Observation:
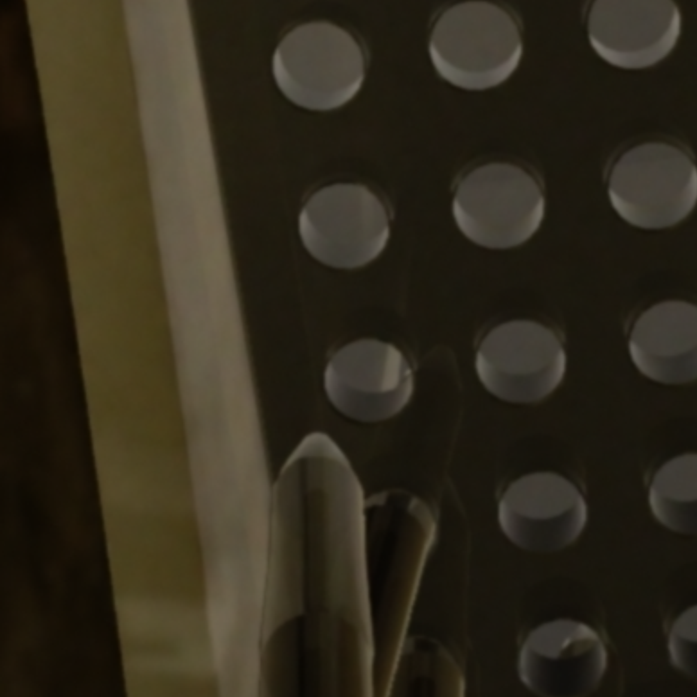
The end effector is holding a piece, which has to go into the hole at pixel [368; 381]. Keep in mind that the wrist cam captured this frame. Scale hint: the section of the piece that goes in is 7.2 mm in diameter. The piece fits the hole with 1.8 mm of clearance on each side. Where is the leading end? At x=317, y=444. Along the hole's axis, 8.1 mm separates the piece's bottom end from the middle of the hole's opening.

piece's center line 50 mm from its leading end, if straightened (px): x=268, y=654
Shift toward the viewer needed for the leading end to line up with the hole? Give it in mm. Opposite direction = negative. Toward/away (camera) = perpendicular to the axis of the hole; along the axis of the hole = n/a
6.0
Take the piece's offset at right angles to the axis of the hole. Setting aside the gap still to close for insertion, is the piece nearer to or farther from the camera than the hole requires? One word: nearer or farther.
farther
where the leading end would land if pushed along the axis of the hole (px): x=323, y=417
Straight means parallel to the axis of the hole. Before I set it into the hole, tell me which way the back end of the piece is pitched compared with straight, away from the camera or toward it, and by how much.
Toward the camera by 3.0°
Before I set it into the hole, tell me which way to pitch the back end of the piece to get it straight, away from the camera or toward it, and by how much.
Away from the camera by 3.0°
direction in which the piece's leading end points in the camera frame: [-0.05, -0.17, 0.98]
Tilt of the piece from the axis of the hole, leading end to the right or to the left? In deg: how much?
left, 4.9°
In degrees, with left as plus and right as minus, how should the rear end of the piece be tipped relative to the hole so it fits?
+4.9°
